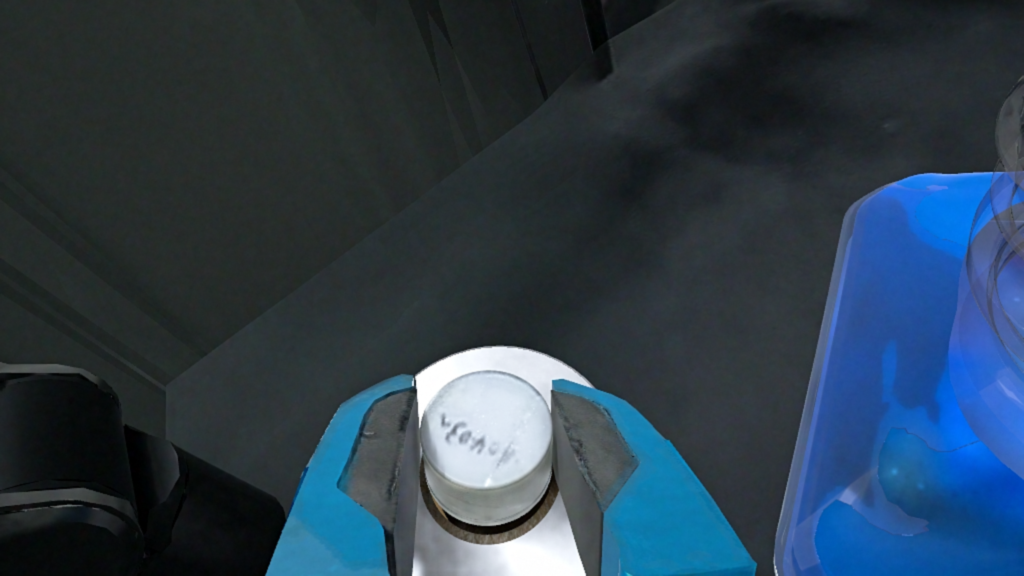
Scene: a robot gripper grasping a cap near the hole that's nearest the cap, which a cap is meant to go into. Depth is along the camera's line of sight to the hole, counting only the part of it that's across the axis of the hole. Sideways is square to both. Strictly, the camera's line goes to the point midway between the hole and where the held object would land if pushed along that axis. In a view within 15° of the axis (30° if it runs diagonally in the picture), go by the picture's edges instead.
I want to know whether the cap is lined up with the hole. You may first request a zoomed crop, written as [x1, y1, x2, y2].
[360, 326, 610, 576]
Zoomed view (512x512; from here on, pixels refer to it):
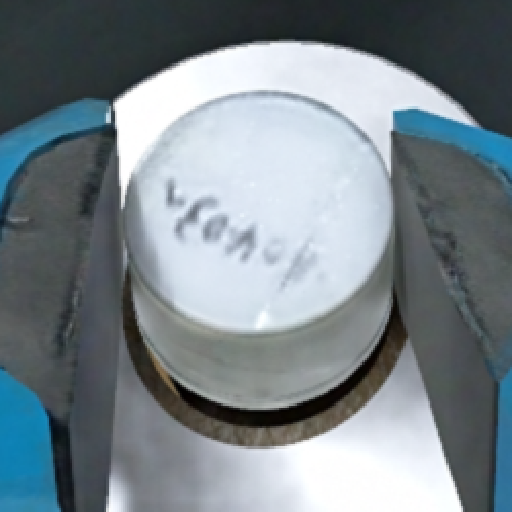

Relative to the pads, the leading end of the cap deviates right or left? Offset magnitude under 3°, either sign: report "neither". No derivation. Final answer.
neither

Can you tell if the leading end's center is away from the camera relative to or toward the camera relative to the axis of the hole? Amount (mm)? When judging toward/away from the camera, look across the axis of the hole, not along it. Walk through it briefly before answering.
Leading end at [263, 277], hole at [266, 287]
Gap along the axis ≈ 4.9 mm
Pushed straight in, it lands at [268, 286]
Its miss has a component of 0.5 px away from the camera
Scale that way ≈ 6.15 px/mm
Offset = 0.5 / 6.15 = 0.1 mm
Answer: 0.1 mm away

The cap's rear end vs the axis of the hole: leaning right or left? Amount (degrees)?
10° right

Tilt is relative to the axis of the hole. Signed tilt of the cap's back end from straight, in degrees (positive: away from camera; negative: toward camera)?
+6°

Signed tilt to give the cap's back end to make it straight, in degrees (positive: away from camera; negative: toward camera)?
-6°

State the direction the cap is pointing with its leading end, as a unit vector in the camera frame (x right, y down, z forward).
[0.00, 0.68, 0.73]

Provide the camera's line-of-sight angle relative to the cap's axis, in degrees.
26

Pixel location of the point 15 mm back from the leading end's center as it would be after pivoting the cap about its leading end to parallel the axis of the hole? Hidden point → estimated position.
[249, 246]
